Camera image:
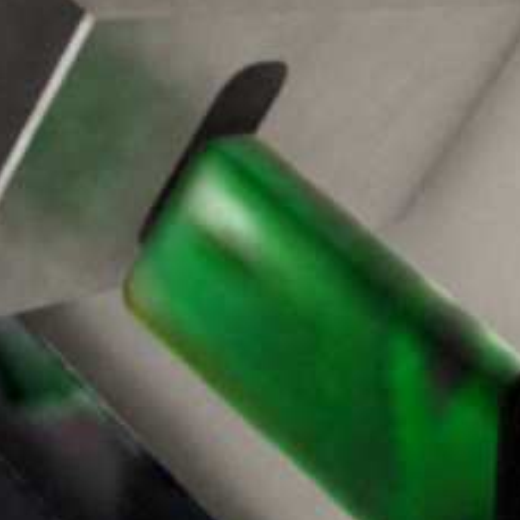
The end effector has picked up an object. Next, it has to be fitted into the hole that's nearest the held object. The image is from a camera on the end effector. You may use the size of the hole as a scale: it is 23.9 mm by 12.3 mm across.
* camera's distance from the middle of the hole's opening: 20.5 cm
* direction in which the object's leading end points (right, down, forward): [-0.72, -0.65, 0.25]
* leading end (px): [177, 209]
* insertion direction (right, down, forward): [-0.73, -0.65, 0.21]
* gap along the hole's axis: 1.7 mm
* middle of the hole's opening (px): [212, 155]
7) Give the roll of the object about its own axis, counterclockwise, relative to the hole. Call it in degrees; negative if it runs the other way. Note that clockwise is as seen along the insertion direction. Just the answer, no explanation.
1
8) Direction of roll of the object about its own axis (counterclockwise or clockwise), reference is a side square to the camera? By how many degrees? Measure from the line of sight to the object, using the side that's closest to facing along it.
counterclockwise, 29°
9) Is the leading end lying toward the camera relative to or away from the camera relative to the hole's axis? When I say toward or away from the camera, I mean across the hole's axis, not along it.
toward
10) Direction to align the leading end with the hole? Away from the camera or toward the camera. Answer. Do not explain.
away
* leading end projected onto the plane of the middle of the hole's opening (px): [165, 198]
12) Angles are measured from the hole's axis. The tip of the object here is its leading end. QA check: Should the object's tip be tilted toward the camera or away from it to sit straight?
The tip should be tilted 2° toward the camera.
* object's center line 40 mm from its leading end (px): [456, 463]
